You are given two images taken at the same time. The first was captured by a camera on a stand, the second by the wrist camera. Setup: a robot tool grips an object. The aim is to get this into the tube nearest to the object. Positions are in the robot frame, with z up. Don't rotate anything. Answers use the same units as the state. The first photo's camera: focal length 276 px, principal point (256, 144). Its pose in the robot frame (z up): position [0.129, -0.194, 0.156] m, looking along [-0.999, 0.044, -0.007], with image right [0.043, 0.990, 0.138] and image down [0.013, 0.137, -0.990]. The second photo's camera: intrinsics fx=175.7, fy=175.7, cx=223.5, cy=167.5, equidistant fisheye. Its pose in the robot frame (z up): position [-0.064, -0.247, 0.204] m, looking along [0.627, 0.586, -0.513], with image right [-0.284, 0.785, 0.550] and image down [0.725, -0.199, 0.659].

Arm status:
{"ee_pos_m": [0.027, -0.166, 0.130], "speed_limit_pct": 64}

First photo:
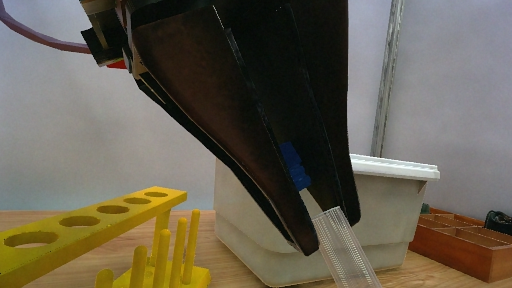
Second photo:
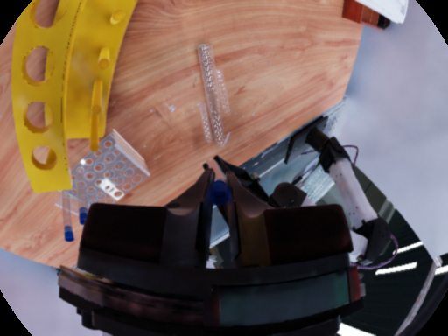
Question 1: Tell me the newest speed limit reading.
64%
